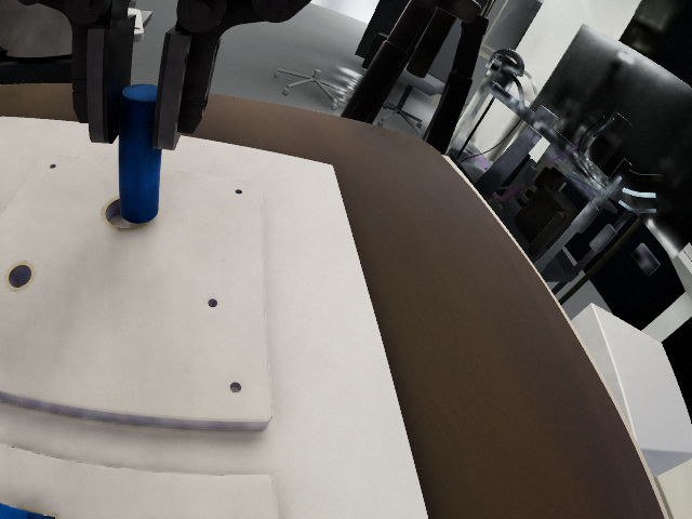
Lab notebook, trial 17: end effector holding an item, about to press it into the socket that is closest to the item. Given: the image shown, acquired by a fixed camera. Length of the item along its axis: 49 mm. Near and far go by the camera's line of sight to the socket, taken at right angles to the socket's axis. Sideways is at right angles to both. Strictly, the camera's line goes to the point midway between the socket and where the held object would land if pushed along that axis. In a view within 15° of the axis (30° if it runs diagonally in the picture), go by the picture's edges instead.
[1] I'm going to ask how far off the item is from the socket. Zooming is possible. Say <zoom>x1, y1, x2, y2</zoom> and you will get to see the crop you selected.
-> <zoom>30, 50, 250, 270</zoom>
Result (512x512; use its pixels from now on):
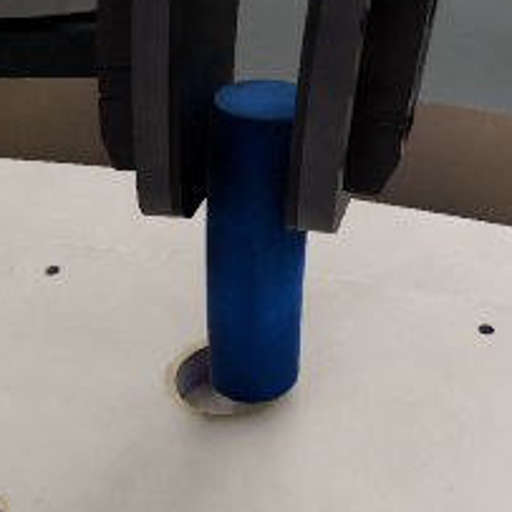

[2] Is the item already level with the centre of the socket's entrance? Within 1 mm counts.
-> Yes
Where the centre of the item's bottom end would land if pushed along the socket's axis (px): (254, 376)

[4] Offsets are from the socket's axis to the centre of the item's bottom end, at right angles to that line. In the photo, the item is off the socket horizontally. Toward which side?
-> The right side
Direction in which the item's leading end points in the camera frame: [-0.36, 0.67, 0.65]

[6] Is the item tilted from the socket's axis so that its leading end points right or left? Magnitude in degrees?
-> 1° right
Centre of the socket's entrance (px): (226, 376)
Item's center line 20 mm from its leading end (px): (254, 274)
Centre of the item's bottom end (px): (254, 373)
